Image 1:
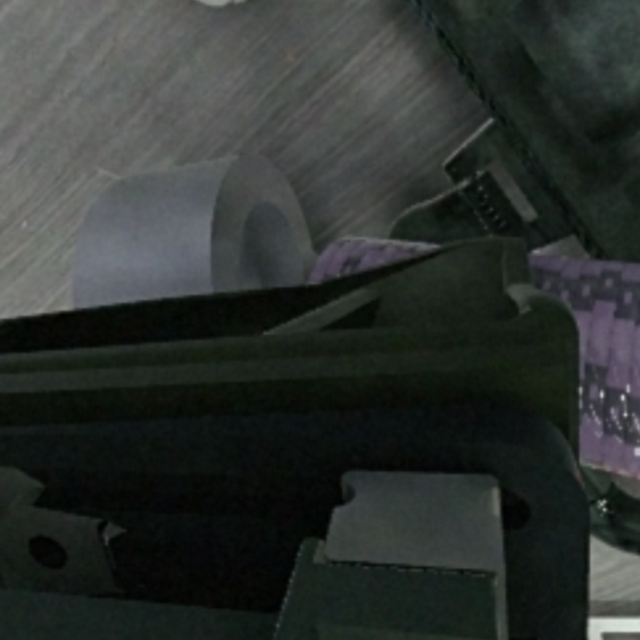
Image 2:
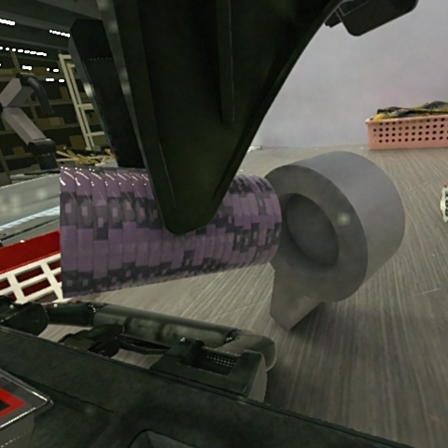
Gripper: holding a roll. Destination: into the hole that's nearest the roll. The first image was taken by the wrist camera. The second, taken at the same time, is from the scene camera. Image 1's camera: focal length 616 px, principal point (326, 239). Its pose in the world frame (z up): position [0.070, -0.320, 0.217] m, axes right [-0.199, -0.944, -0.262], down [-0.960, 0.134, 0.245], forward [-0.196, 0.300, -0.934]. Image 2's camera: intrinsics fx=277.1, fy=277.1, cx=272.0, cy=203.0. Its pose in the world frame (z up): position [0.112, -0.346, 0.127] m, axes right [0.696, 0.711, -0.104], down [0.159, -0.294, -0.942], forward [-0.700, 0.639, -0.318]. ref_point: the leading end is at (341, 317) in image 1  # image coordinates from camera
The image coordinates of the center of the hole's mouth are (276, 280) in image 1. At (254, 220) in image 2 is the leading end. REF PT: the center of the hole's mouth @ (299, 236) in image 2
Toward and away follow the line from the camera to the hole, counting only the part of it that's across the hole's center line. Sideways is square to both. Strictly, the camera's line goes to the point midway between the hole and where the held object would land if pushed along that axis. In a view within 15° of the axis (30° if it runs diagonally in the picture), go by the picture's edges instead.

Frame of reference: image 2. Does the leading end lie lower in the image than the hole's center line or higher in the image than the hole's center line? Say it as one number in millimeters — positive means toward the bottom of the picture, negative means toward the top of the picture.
-16

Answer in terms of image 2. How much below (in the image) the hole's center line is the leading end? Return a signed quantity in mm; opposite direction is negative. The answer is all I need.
-16

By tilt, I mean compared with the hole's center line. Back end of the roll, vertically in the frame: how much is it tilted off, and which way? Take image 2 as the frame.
17°, up

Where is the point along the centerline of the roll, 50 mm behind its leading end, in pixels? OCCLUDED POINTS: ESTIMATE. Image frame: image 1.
(561, 354)

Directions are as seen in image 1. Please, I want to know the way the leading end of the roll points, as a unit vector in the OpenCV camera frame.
[-0.86, -0.08, 0.50]

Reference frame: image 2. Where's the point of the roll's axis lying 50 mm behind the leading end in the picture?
(125, 227)

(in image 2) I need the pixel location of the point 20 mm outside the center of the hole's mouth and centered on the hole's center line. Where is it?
(270, 253)

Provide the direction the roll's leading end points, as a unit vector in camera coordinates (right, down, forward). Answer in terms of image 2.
[0.81, -0.01, 0.58]

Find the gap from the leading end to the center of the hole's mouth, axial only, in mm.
20 mm

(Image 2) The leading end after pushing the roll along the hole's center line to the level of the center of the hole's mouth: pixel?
(286, 206)

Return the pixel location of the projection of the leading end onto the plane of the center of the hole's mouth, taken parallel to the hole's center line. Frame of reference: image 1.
(263, 325)

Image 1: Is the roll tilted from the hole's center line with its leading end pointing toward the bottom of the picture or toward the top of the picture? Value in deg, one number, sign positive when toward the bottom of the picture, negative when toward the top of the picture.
-13

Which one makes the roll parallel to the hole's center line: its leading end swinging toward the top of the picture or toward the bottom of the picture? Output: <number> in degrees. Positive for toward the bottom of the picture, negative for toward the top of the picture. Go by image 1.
+13

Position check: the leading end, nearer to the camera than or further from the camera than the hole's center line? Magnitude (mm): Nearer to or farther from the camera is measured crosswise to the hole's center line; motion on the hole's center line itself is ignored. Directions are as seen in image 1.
Nearer, 11 mm

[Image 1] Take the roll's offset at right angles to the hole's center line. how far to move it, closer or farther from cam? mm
farther, 11 mm
